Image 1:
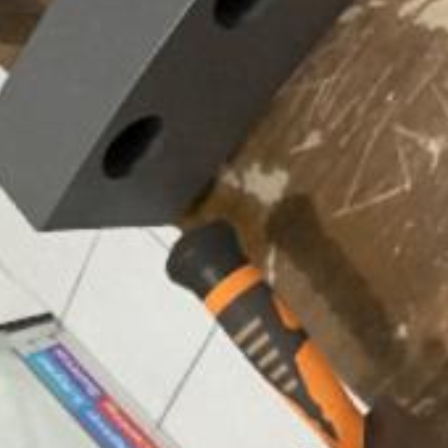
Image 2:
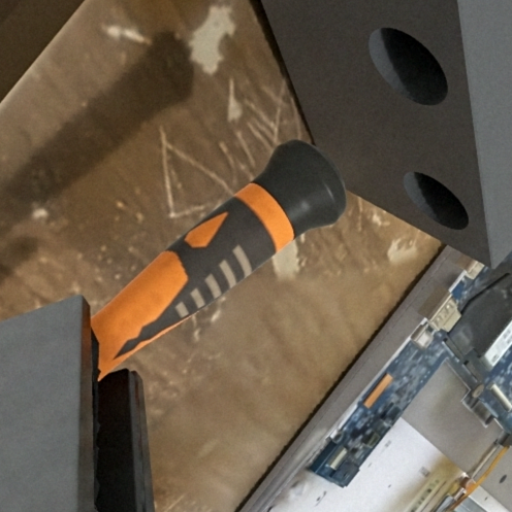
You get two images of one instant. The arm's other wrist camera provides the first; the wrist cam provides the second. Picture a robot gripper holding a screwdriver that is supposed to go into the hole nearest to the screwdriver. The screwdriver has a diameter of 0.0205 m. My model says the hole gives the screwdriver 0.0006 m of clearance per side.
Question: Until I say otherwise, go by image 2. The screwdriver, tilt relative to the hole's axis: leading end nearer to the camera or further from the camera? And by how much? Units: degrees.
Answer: 2° further
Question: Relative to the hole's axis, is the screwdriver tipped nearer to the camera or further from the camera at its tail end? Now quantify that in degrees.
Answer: 2° nearer
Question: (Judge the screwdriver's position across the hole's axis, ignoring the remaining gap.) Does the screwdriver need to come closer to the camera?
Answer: No.
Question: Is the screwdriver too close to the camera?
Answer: Yes.
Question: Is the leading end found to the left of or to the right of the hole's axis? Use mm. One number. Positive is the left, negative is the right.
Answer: -3
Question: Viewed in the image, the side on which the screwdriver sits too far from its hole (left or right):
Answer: Right
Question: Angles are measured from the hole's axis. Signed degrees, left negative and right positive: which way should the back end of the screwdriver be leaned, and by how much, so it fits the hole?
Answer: +9°
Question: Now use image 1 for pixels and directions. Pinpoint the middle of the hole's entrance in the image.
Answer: [135, 147]
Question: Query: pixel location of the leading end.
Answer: [186, 233]
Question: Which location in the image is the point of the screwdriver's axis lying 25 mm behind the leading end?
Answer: [250, 312]
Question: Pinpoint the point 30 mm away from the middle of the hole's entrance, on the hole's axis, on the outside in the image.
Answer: [206, 222]
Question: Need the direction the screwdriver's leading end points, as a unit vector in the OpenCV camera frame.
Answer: [-0.62, -0.78, 0.01]
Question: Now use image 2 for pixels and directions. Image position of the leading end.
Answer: [329, 166]
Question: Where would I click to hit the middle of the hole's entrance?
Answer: [407, 67]
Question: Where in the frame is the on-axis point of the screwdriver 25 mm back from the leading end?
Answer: [238, 237]
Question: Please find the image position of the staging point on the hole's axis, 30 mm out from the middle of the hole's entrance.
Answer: [315, 164]
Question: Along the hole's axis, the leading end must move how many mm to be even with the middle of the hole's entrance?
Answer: 30 mm
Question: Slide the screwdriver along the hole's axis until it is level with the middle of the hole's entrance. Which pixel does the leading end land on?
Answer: [425, 65]
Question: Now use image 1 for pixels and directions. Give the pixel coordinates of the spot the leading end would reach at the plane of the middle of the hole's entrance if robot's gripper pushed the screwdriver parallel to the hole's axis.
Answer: [115, 156]
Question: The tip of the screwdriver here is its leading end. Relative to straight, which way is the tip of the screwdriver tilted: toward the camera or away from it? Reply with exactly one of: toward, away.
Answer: toward
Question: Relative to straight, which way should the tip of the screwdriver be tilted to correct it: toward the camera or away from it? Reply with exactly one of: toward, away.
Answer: away
